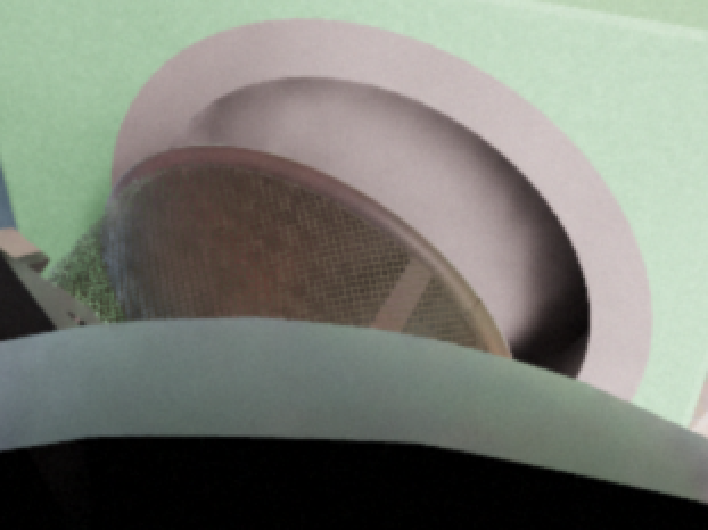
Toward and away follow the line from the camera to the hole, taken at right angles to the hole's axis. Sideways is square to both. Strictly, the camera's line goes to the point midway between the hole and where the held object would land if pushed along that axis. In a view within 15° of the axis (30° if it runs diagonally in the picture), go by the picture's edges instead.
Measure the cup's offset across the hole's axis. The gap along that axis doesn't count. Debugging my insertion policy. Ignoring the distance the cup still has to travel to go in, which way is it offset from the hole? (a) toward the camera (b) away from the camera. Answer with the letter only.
b

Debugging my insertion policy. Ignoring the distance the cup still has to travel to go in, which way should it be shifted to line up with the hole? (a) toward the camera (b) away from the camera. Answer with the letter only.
a

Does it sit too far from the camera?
Yes.

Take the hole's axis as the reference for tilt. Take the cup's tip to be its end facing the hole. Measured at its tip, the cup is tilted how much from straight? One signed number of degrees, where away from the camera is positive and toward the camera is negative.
-7°

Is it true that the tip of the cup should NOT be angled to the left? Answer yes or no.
no

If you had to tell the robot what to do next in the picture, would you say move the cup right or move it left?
I'd say move it right.

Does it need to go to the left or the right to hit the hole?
right
